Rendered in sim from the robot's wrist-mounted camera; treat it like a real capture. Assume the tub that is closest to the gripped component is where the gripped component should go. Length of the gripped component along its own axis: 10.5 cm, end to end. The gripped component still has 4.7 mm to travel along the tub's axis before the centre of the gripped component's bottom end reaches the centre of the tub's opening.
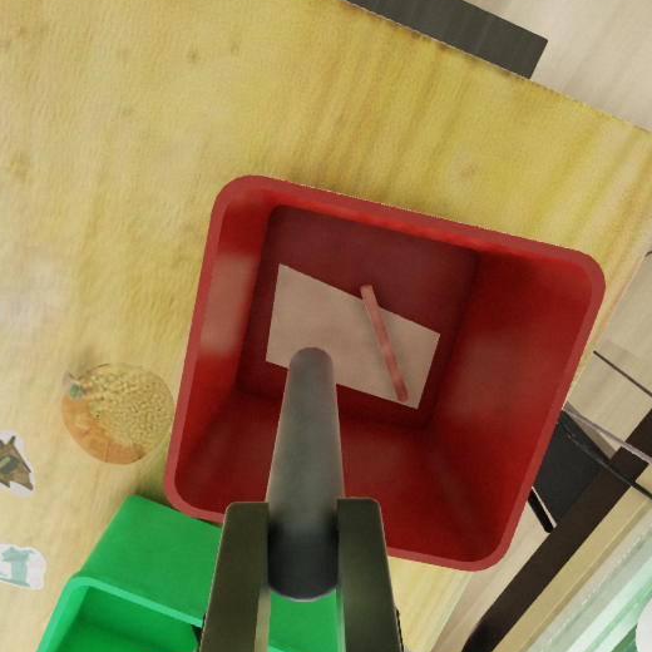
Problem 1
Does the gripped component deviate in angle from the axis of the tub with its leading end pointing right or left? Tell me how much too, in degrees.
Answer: left, 0.3 degrees
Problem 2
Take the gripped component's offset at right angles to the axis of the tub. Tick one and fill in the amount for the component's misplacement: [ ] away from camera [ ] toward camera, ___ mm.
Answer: Toward camera, 13.3 mm
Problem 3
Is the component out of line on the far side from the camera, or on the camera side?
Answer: On the camera side, 13.3 mm.
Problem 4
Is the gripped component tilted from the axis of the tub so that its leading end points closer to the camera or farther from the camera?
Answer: farther
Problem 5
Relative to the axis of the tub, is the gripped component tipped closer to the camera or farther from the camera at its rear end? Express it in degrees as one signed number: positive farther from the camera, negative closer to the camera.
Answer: -1.8
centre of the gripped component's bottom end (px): (311, 367)
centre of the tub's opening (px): (373, 391)
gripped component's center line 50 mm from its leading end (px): (309, 427)
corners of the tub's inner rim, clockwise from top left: (231, 180), (603, 268), (491, 567), (171, 499)
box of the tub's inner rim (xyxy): [171, 180, 603, 567]
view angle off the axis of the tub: 23.0 degrees
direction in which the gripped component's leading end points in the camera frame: [0.02, -0.23, 0.97]
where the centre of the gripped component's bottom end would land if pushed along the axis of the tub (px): (311, 362)
